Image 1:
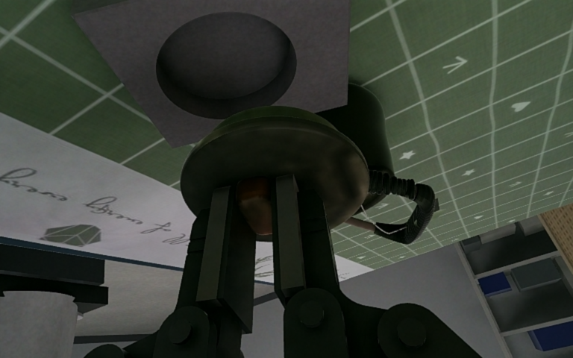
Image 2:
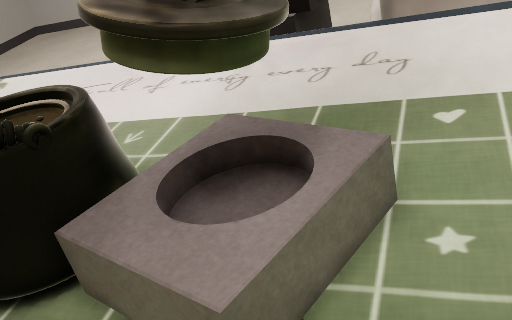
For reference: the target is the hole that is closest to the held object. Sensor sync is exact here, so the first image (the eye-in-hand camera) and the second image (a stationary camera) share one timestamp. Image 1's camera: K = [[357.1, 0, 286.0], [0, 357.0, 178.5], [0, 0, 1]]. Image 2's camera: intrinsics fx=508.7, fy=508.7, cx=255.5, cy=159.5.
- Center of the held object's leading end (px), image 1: [275, 162]
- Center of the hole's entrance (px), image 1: [229, 74]
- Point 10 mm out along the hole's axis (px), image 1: [232, 91]
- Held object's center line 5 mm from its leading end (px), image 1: [275, 173]
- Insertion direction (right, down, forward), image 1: [-0.21, -0.85, 0.48]
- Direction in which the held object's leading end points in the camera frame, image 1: [-0.04, -0.76, 0.65]
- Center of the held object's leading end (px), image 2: [187, 45]
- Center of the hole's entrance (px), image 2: [234, 174]
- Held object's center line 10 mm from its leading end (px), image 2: [186, 11]
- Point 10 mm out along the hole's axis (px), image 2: [227, 151]
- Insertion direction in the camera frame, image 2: [0.22, 0.85, 0.47]
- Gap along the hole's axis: 0.0545 m
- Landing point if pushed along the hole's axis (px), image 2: [231, 195]
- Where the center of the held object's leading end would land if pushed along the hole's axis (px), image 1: [249, 52]

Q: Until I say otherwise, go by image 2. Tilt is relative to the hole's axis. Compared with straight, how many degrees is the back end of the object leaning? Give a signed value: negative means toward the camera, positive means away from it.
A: -4°

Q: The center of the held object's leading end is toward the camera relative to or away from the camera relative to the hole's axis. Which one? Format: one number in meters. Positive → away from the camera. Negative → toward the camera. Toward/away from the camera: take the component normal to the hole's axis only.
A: -0.0137

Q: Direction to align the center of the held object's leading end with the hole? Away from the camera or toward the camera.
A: Away

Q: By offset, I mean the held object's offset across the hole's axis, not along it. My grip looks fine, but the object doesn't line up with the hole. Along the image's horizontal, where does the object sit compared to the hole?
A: To the left of it.

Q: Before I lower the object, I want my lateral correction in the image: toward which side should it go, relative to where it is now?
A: The right.

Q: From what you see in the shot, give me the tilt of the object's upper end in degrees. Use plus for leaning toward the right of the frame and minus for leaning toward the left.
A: 14°

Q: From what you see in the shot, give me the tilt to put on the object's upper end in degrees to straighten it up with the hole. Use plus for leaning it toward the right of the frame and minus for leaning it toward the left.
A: -14°

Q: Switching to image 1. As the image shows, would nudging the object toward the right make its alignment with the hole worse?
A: Yes

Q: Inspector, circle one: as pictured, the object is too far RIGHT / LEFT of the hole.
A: Right

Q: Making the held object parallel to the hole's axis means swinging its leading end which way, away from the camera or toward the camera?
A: Toward

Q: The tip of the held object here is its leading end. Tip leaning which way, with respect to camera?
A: Away from the camera.
